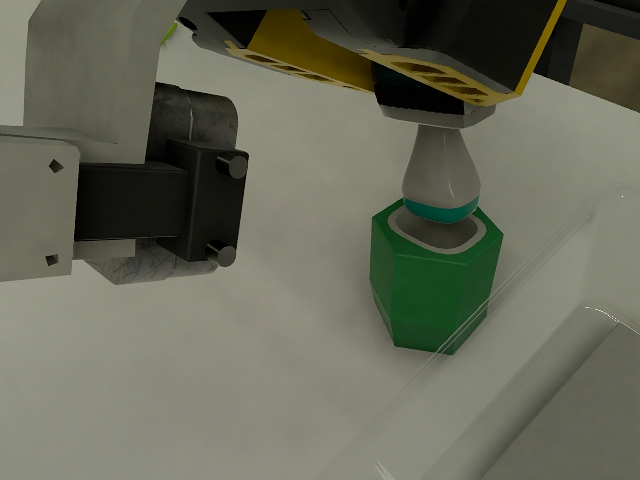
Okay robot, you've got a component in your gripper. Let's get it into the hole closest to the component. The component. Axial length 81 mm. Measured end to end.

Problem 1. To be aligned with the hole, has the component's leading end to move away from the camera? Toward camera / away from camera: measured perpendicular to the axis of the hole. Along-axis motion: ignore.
No
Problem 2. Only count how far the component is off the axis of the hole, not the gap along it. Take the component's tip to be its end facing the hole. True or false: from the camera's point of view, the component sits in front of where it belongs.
False
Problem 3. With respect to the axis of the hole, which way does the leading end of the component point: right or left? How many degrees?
Right, 9°
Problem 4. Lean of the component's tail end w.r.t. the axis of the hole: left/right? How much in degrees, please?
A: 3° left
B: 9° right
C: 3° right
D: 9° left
D
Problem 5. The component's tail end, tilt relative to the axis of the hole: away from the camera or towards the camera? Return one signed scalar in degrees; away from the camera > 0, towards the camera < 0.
5
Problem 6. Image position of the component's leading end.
[441, 212]
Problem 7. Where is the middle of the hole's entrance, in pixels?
[436, 224]
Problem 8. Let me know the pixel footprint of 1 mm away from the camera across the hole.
1.5
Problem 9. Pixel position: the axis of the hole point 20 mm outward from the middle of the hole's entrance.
[442, 178]
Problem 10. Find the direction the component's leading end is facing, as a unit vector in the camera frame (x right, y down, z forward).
[0.15, 0.85, 0.50]
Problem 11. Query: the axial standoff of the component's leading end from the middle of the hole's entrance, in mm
2.2 mm
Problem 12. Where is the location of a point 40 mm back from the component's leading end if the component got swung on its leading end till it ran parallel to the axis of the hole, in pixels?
[455, 113]
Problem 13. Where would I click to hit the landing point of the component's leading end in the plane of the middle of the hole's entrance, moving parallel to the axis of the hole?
[440, 217]
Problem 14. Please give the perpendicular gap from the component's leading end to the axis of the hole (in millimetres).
5.4 mm
